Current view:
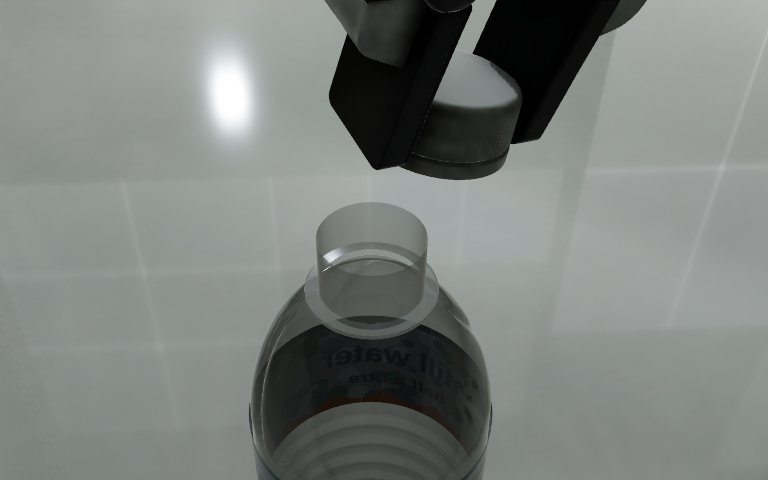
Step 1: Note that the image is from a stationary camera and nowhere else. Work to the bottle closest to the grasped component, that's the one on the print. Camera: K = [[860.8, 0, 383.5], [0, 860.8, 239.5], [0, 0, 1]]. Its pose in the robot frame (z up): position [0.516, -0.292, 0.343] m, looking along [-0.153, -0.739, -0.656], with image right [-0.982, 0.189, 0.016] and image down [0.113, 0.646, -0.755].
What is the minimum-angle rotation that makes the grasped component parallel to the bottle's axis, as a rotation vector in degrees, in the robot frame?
[-4, 11, 0]

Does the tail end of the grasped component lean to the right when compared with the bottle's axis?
Yes

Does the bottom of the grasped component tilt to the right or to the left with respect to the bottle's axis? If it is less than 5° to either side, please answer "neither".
Left

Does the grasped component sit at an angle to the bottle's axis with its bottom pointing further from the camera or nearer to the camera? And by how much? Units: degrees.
Nearer, 5.9°

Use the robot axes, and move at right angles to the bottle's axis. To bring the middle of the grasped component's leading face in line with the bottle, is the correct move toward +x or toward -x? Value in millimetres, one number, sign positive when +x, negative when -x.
12.3

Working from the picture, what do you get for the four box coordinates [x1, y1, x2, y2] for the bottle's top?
[304, 240, 438, 333]

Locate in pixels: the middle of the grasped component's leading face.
[434, 140]

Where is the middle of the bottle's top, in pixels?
[371, 284]

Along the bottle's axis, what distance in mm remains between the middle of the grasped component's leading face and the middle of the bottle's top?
42.0 mm

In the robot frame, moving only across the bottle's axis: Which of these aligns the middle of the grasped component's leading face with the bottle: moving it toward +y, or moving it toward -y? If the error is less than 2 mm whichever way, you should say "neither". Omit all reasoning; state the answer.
-y

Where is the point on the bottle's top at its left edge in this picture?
[304, 282]

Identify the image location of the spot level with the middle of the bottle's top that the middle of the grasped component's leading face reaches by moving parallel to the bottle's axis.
[424, 287]

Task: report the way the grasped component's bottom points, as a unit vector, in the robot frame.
[0.18, 0.06, -0.98]

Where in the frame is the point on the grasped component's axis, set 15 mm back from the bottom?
[450, 73]
